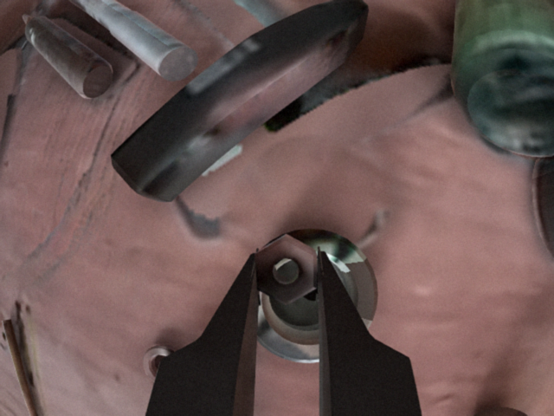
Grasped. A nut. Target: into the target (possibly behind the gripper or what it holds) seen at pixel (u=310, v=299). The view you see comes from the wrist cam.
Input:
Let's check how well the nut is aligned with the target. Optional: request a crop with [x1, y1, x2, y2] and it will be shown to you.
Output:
[140, 120, 400, 380]
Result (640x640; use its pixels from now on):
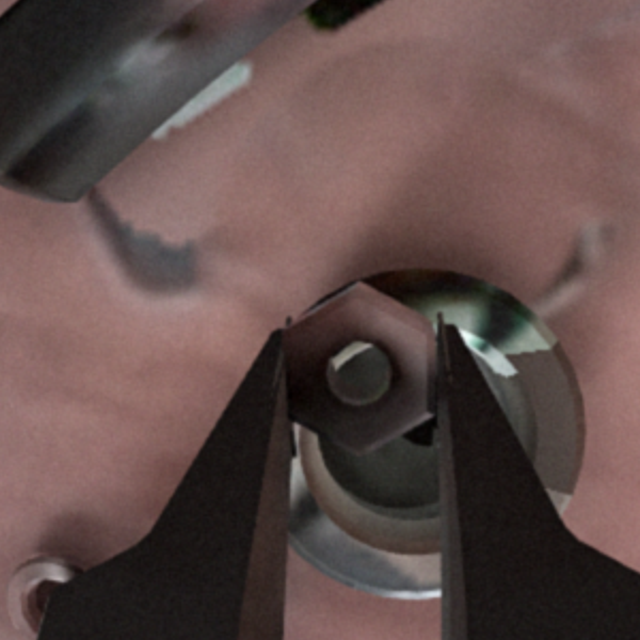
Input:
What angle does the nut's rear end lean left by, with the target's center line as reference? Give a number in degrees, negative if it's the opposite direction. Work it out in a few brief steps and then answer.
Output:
Leading end at (361, 357)
10 mm back along its center line: (358, 375)
If it were straight, that would be at (357, 362)
The difference has a component of 0.7 px right
At about 11.17 px/mm, that's 0.7 / 11.17 = 0.1 mm
Its rear end leans asin(0.1 / 10) = 1° that way, so its leading end points left
So: -1
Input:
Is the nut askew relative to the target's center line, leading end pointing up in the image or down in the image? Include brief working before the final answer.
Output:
Leading end at (361, 357)
10 mm back along its center line: (358, 375)
If it were straight, that would be at (357, 362)
The difference has a component of 13.1 px down in the image
At about 11.07 px/mm, that's 13.1 / 11.07 = 1.2 mm
Its rear end leans asin(1.2 / 10) = 7° that way, so its leading end points up in the image
So: Up
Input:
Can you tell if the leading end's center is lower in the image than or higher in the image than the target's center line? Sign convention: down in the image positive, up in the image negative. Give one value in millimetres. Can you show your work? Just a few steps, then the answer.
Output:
Leading end at (361, 357), target at (419, 442)
Gap along the axis ≈ 2.6 mm
Pushed straight in, it lands at (362, 356)
Its miss has a component of 86.5 px up in the image
Scale that way ≈ 9.18 px/mm
Offset = 86.5 / 9.18 = 9.4 mm
So: -9.4
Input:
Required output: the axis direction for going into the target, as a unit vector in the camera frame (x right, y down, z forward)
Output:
[0.07, 0.15, 0.99]
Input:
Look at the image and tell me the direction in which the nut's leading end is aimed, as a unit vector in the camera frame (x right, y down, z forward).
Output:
[0.06, 0.03, 1.00]
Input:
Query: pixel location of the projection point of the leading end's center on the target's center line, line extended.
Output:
(420, 446)
